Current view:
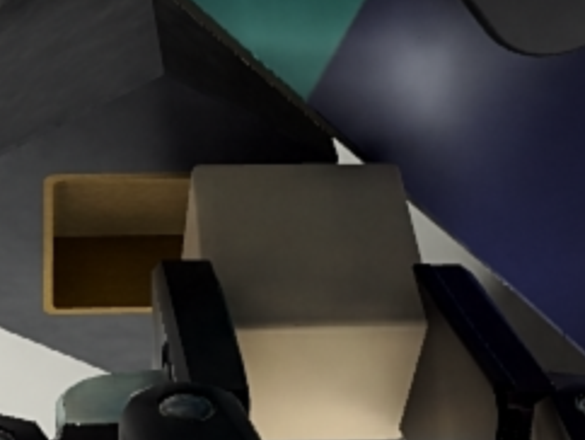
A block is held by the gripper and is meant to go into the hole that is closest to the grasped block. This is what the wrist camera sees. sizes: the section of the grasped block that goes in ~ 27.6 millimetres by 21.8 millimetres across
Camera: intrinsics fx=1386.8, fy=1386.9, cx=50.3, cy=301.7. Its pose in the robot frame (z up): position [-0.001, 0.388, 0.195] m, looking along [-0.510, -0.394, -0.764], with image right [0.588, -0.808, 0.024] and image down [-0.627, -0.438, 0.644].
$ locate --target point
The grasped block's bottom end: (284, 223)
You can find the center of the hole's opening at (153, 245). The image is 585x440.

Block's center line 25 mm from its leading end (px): (313, 361)
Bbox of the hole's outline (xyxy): [51, 177, 262, 308]
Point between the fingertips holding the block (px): (302, 332)
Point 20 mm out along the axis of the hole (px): (165, 339)
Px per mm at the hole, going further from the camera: 5.6
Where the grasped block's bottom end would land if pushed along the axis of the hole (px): (277, 197)
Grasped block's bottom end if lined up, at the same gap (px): (156, 271)
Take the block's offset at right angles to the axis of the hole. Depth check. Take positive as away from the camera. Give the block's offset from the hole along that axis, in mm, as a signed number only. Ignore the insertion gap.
-4.1
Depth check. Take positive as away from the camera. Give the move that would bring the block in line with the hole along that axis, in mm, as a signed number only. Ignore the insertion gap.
+4.1
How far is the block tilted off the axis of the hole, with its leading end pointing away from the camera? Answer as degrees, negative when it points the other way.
-6
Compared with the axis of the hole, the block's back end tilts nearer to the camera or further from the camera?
Further
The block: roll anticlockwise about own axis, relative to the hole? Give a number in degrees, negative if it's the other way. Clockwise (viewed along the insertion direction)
0
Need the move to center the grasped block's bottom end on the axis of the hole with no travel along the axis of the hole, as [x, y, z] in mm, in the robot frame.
[-16.4, 8.8, 0.0]
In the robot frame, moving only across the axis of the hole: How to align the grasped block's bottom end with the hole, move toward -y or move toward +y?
+y
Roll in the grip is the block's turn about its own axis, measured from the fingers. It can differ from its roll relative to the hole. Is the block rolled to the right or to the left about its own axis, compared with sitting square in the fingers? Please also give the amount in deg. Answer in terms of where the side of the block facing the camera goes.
Right, 1 degree
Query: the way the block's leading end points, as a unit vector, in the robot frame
[0.08, 0.06, -1.00]
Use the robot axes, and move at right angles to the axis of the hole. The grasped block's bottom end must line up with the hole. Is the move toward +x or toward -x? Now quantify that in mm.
-x, 16.4 mm
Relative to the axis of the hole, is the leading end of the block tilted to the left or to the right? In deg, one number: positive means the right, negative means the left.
1
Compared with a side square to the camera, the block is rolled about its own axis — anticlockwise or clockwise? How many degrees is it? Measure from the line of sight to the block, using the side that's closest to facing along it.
Clockwise, 16 degrees
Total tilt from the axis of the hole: 6 degrees
